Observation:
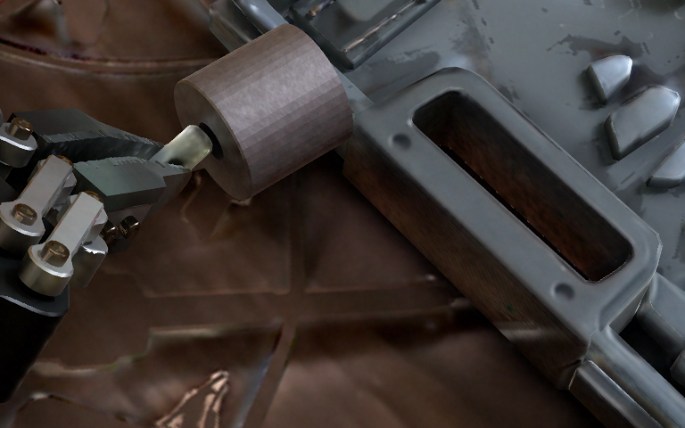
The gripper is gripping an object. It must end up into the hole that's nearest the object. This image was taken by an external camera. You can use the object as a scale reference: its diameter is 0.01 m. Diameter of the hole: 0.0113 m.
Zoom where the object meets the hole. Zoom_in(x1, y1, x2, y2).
zoom_in(130, 90, 230, 190)
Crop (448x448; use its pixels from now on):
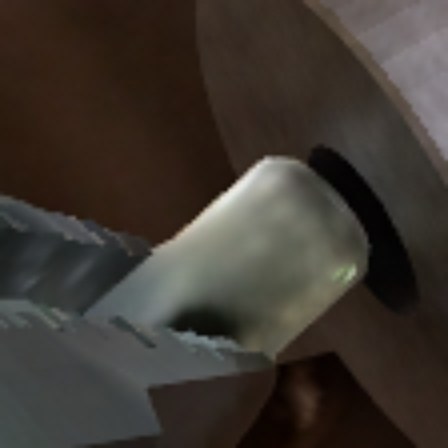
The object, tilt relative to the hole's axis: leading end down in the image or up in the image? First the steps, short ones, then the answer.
Leading end at (323, 208)
10 mm back along its center line: (201, 317)
If it were straight, that would be at (180, 289)
The difference has a component of 34.3 px down in the image
At about 17.33 px/mm, that's 34.3 / 17.33 = 2.0 mm
Its back end leans asin(2.0 / 10) = 12° that way, so its leading end points up in the image
Answer: Up
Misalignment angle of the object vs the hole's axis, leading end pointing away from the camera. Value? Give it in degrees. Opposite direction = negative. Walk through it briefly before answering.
If it were straight, the object would be seen about 72° from end-on
It's seen about 72° from end-on
Its back end leans 72 - 72 = 0°
Answer: 0
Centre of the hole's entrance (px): (363, 231)
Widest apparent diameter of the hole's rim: 195 px
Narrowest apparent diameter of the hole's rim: 59 px
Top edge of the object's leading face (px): (273, 149)
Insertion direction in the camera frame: [0.80, -0.49, 0.35]
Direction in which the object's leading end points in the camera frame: [0.68, -0.65, 0.34]
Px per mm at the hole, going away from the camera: 5.2
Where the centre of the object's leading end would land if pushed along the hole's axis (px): (351, 192)
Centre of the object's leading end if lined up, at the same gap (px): (335, 247)
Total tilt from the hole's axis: 11 degrees
